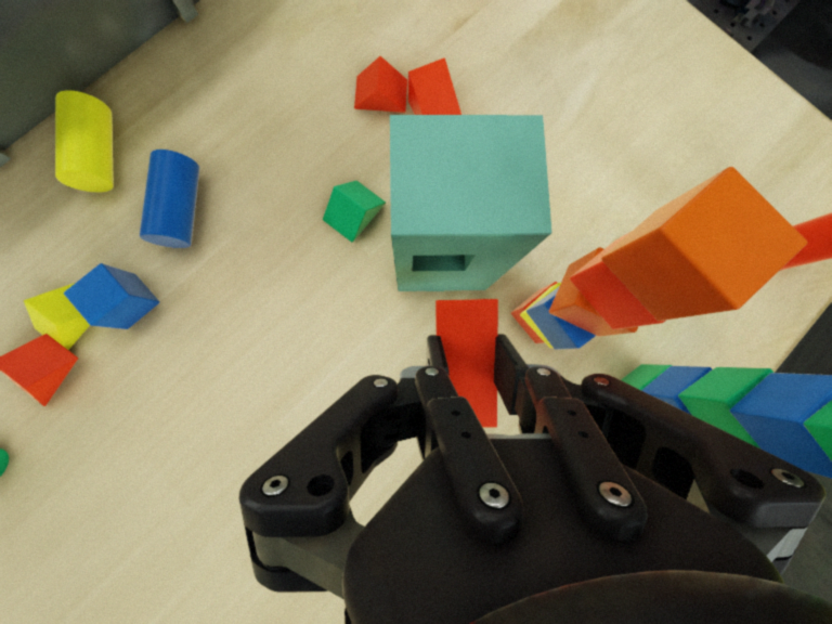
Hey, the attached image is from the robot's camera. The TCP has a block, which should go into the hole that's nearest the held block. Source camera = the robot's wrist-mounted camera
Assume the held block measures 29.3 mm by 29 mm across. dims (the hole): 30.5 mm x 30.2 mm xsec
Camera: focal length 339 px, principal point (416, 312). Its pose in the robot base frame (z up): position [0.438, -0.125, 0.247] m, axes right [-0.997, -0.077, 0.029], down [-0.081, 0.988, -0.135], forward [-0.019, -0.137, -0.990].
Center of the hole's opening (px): (441, 263)
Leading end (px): (464, 309)
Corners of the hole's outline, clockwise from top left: (412, 255), (475, 254), (465, 270), (411, 271)
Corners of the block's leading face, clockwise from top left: (435, 299), (498, 298), (489, 317), (435, 318)
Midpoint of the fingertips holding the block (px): (464, 351)
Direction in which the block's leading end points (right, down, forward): [0.00, -0.95, 0.32]
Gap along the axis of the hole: 25 mm
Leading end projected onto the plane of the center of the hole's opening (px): (462, 262)
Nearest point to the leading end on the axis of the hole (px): (442, 310)

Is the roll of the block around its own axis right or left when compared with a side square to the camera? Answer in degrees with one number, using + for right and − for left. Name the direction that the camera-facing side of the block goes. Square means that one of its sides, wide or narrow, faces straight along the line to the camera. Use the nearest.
5

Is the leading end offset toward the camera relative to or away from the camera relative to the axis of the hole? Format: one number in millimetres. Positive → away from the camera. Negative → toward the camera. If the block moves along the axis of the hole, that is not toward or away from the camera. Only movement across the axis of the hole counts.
-1

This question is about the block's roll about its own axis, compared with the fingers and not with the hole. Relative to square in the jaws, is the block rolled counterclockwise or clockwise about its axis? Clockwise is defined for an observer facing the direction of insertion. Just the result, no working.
Counterclockwise

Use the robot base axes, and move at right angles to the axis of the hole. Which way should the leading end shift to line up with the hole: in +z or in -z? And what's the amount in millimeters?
-z, 3 mm

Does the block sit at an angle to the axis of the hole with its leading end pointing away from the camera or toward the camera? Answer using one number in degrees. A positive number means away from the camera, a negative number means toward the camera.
11

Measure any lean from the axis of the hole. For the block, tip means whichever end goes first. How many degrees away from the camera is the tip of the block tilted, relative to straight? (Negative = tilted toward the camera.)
11°

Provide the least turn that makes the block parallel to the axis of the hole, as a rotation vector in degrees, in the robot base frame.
[-11, -1, 1]

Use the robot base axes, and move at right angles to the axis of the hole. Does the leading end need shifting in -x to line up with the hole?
No

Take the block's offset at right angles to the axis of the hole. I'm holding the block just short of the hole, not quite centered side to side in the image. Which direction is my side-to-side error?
Rightward.

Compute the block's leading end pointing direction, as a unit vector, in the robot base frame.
[0.07, -0.98, -0.19]

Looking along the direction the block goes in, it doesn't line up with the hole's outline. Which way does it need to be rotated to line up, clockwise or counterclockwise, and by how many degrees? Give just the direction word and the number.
clockwise 5

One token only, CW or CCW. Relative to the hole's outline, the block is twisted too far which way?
CCW
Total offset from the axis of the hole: 11 mm
